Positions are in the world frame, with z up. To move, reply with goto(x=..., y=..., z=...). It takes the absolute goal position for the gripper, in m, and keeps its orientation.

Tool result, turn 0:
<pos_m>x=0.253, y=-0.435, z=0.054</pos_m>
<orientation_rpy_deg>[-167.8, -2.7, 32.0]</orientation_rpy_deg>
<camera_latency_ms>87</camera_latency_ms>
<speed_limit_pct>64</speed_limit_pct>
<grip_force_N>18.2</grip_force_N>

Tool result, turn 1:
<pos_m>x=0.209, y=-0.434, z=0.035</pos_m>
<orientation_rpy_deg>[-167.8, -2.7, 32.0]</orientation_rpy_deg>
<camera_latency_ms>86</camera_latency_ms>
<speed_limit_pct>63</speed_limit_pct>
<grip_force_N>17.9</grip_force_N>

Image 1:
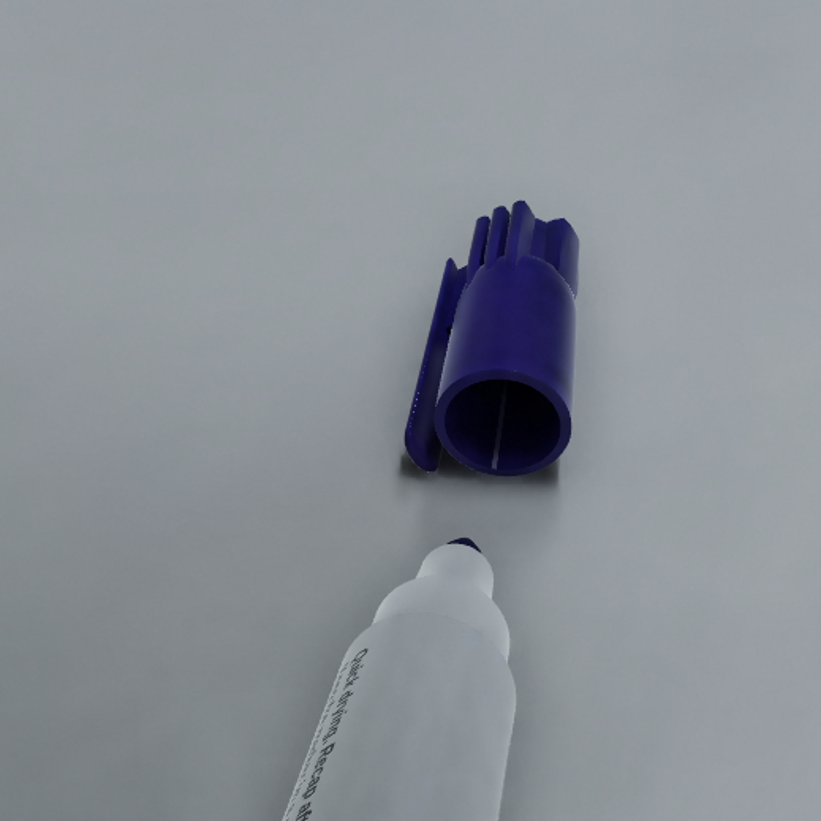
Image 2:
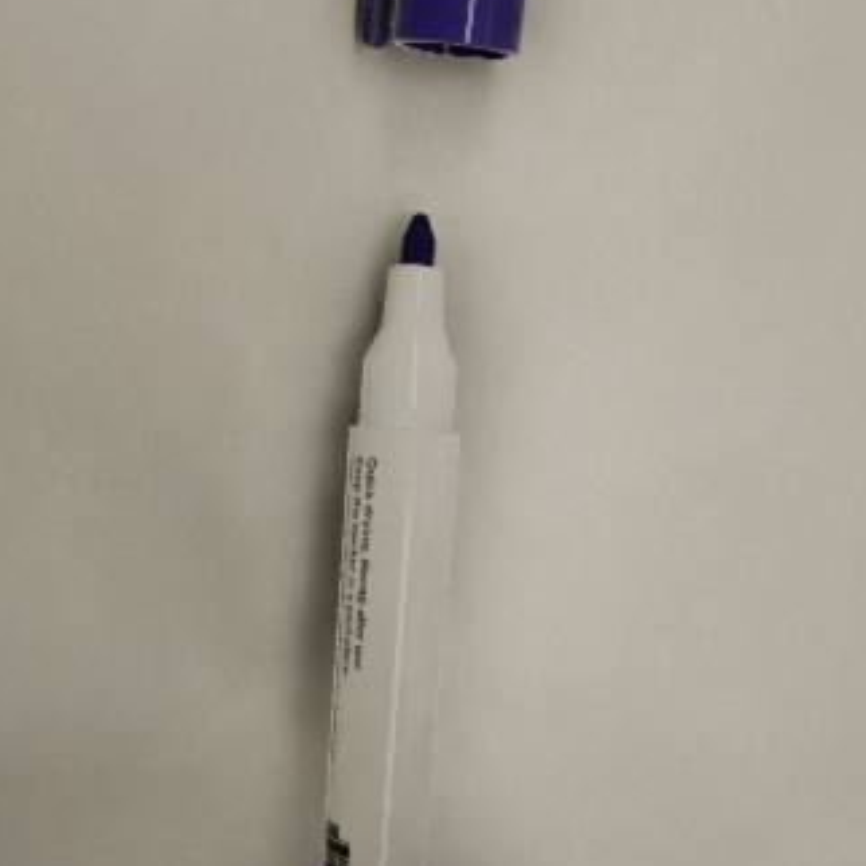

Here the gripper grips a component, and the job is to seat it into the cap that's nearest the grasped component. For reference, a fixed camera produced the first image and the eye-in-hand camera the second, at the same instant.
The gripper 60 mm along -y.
goto(x=0.209, y=-0.494, z=0.035)

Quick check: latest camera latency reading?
86 ms

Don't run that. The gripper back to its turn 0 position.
goto(x=0.253, y=-0.435, z=0.054)
